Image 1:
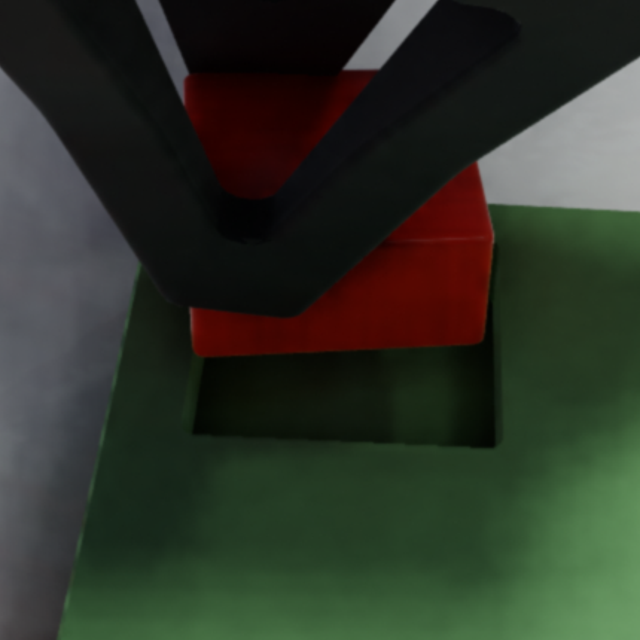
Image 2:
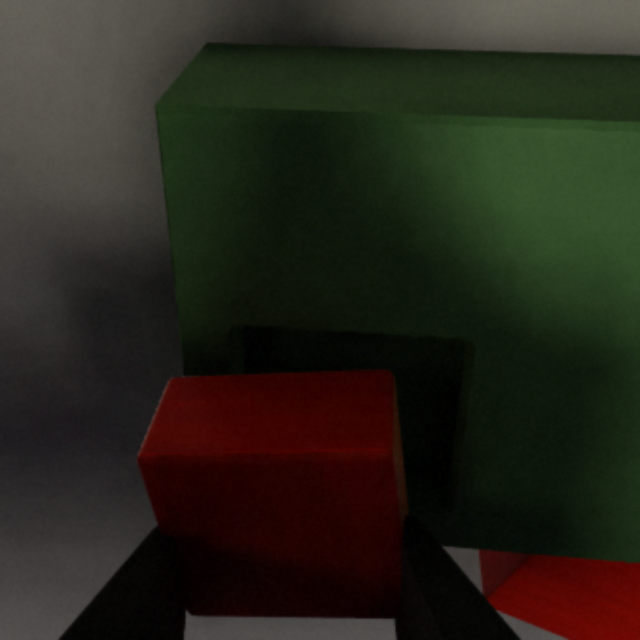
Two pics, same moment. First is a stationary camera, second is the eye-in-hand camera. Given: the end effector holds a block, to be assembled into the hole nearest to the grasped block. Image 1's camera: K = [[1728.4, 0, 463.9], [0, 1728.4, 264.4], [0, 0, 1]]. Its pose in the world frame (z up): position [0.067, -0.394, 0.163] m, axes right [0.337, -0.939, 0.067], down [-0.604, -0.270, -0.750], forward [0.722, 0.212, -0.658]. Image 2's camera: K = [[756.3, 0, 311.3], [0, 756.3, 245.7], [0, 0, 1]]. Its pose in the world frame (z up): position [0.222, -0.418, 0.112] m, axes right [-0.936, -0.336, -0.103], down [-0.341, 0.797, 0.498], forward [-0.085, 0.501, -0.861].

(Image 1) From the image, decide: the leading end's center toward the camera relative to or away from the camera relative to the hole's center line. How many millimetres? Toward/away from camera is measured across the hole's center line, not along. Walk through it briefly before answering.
Image 1: leading end at (329, 257), hole at (349, 329)
Image 2: leading end at (294, 455), hole at (347, 425)
Let g be the gap along the axis, d the offset away from image 1's camera, and s the offset to the right in image 1
s ≈ -2.5 mm
In image 1 it looks 8.2 mm out along the axis: 0.73 g + 0.69 d + 0.01 s = 8.2
In image 2 it looks -7.4 mm across the axis (right is positive): -1.0 d - 0.08 s = -7.4
Solving: g = 4.1 mm, d = 7.6 mm
Answer: Away, 7.6 mm
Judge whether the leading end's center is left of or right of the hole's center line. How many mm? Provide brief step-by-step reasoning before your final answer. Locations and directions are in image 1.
Leading end at (329, 257), hole at (349, 329)
Gap along the axis ≈ 4.1 mm
Pushed straight in, it lands at (329, 284)
Its miss has a component of 21.8 px left
Scale that way ≈ 8.76 px/mm
Offset = 21.8 / 8.76 = 2.5 mm
Answer: Left, 2.5 mm
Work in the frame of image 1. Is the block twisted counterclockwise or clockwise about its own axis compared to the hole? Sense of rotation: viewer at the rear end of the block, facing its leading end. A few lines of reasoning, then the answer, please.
Across its leading end, its midline runs from (190, 263) to (466, 252)
Matched to the hole, that would run from (191, 251) to (467, 264)
So it's rolled about 8° counterclockwise
Answer: Counterclockwise
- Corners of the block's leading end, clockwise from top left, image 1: (188, 176), (449, 168), (485, 347), (192, 361)
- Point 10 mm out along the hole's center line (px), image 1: (352, 263)
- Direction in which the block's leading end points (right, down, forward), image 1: [-0.06, 0.75, 0.66]
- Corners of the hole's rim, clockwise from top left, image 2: (227, 324), (477, 339), (453, 514), (239, 496)
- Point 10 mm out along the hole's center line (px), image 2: (343, 476)
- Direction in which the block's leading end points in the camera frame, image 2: [0.10, -0.50, 0.86]
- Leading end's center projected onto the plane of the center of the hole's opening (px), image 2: (297, 435)
